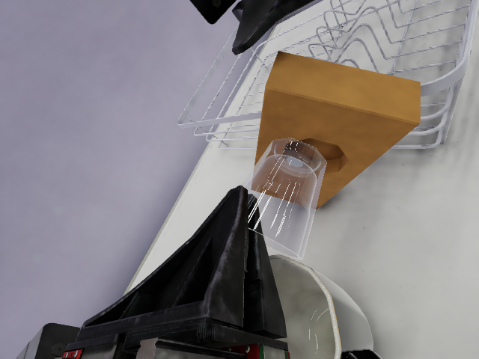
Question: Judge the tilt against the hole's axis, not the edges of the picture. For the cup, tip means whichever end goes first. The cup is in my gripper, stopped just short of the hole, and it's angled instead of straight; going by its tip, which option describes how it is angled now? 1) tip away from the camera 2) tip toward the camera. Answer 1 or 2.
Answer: 2

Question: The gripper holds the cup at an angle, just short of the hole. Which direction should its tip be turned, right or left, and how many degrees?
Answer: Left, 9 degrees

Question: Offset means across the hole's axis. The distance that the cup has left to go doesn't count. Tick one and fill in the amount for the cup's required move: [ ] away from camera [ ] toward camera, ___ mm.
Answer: Away from camera, 7.9 mm

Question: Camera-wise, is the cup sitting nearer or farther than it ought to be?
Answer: nearer

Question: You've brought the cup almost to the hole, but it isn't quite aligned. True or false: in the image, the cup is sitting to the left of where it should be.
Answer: True

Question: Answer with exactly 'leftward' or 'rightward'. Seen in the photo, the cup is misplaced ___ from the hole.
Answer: leftward
